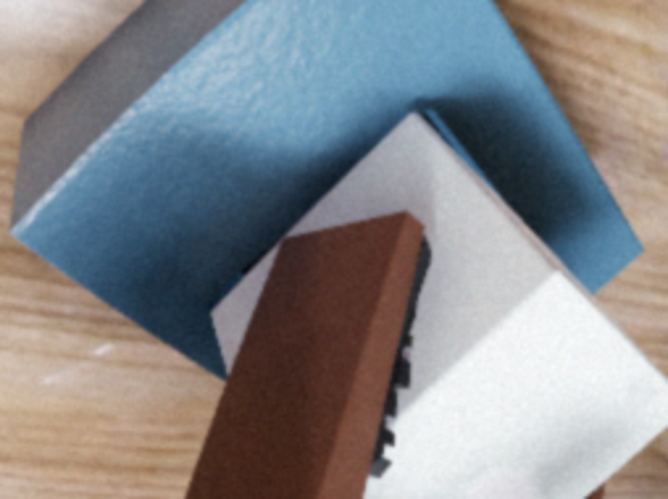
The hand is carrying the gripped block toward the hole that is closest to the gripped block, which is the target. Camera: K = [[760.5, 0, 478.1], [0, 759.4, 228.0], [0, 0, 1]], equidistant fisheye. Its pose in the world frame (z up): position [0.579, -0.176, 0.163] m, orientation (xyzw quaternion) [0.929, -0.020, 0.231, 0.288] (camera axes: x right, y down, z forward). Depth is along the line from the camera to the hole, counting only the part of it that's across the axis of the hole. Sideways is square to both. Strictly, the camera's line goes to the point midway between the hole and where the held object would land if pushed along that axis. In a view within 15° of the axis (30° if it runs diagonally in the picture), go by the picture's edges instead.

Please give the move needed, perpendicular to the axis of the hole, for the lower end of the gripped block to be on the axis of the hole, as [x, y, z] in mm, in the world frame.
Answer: [1.7, -3.9, 0.0]
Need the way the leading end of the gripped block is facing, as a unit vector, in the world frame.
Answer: [0.01, -0.01, -1.00]
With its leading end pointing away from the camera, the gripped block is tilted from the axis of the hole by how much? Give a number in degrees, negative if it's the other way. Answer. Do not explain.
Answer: 0.6
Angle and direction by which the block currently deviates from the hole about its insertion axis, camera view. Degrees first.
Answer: 4.5° counterclockwise
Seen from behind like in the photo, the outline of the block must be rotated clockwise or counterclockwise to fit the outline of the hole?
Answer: clockwise
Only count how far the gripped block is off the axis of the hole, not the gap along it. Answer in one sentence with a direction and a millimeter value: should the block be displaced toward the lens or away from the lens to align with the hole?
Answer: It should be displaced 4.3 mm away from the lens.
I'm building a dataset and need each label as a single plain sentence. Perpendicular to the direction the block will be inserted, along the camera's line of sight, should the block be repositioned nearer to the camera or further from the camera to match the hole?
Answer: It should be repositioned further from the camera.
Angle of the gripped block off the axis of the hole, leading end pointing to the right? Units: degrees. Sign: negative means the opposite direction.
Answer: 0.4
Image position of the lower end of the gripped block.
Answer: (392, 279)
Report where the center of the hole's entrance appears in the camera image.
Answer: (394, 284)
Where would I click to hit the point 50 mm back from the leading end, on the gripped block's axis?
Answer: (506, 460)
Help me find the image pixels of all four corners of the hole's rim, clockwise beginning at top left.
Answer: (203, 305), (431, 107), (553, 264), (368, 419)
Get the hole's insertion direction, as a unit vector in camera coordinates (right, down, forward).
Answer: [-0.44, -0.53, 0.73]
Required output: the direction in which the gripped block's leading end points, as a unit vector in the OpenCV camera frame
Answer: [-0.43, -0.52, 0.74]
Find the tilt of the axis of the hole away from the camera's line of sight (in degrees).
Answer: 43.0°
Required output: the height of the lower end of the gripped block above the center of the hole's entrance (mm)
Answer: 3.3 mm
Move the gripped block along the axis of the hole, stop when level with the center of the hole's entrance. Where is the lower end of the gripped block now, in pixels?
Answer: (387, 270)
